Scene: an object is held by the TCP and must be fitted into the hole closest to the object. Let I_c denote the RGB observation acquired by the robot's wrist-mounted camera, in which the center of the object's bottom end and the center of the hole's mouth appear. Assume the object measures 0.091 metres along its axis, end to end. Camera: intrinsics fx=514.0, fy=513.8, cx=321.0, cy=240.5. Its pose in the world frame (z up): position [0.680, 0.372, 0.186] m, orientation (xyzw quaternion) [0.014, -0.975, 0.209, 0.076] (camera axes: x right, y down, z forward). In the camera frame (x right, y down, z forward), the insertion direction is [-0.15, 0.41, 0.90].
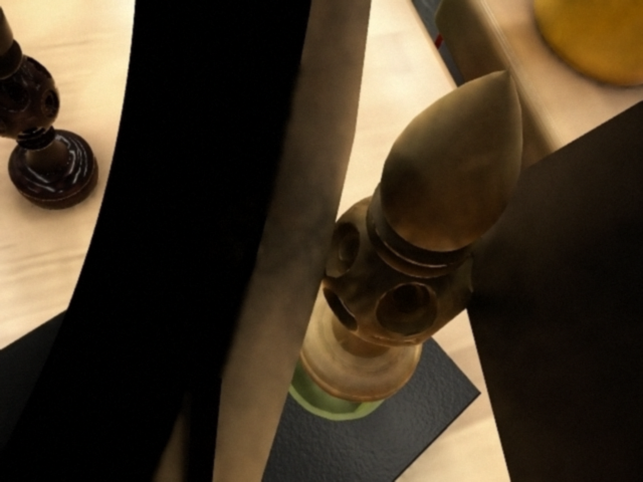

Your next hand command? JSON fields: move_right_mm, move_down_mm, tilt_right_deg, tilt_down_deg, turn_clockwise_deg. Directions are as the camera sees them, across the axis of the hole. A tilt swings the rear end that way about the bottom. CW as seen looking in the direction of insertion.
{"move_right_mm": 0.4, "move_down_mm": -1.5, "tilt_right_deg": 4, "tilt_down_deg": 1, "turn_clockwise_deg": 0}

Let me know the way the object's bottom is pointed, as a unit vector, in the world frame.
[-0.07, 0.02, -1.00]

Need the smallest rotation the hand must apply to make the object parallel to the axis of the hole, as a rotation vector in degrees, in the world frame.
[-1, -4, 0]

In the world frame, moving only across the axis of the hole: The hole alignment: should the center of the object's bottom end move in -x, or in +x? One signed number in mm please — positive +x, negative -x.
-0.4
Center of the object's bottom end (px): (356,340)
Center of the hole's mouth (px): (338,356)
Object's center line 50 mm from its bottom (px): (401,258)
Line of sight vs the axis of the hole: 16°
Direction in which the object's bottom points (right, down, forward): [-0.08, 0.43, 0.90]
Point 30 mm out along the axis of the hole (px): (360,330)
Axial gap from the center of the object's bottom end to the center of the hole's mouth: 26.8 mm
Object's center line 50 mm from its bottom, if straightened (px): (424,266)
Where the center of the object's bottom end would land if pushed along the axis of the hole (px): (336,361)
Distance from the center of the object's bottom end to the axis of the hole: 1.6 mm
